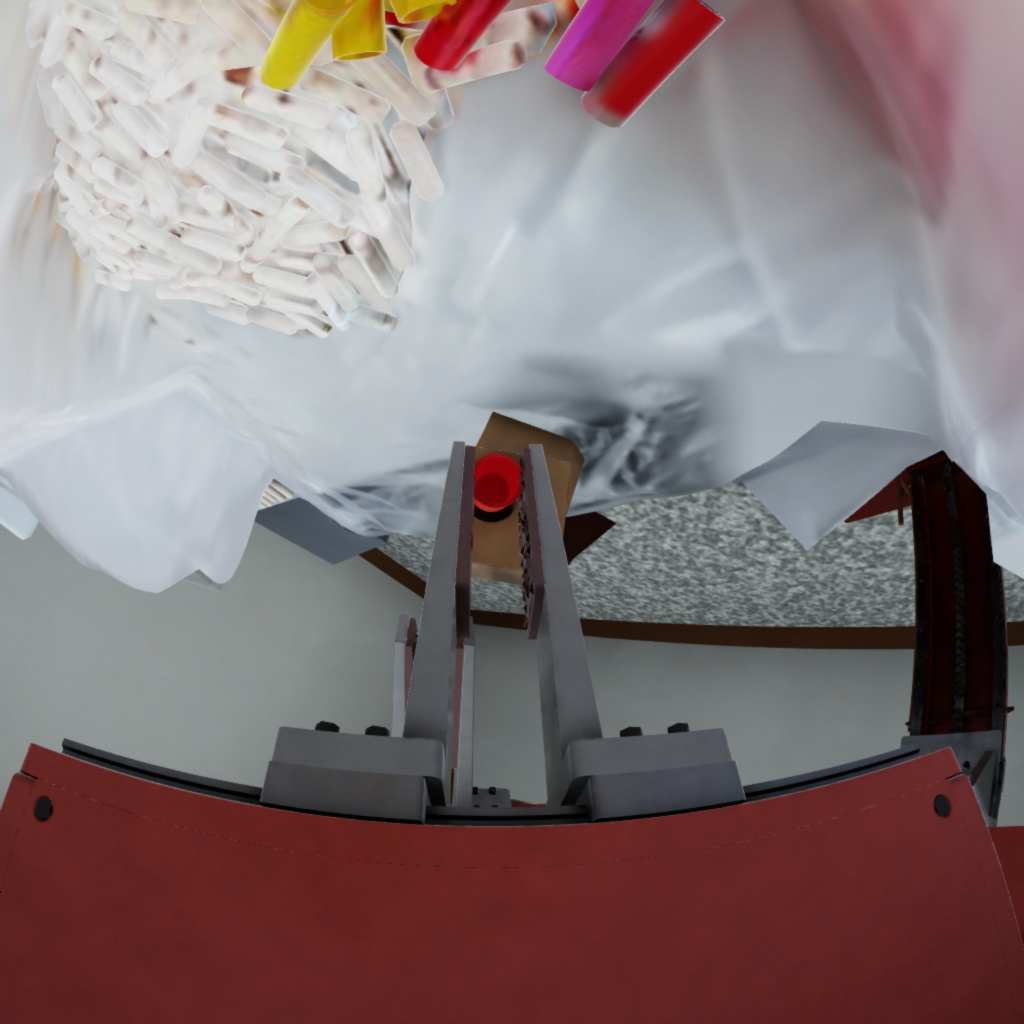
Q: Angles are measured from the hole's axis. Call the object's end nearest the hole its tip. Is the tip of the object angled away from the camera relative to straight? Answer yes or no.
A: yes
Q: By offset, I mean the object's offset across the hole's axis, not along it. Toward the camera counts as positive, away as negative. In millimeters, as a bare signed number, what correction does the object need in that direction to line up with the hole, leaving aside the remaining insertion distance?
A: 0.8
